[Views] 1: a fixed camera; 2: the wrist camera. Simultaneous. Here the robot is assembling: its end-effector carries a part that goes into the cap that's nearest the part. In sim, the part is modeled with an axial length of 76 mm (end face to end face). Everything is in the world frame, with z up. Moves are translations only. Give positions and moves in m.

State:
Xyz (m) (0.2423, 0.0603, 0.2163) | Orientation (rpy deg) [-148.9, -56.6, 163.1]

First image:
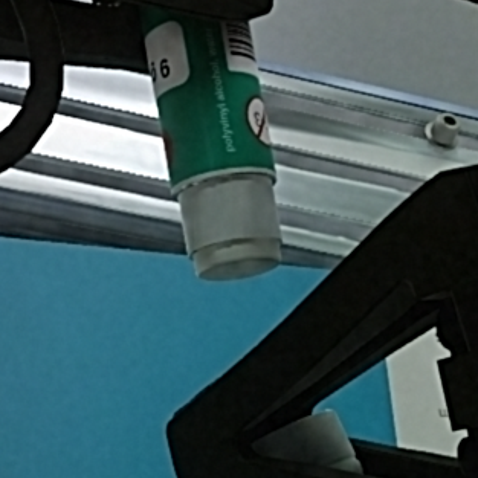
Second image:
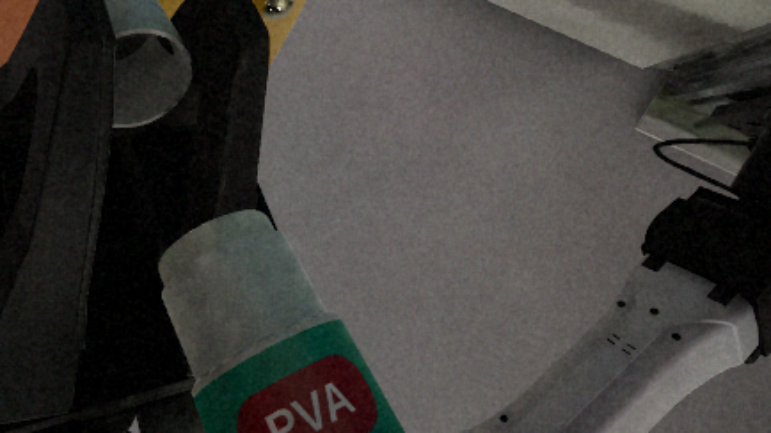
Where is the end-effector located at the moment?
(0.2423, 0.0603, 0.2163)
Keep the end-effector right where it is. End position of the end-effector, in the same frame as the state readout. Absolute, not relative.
(0.2423, 0.0603, 0.2163)
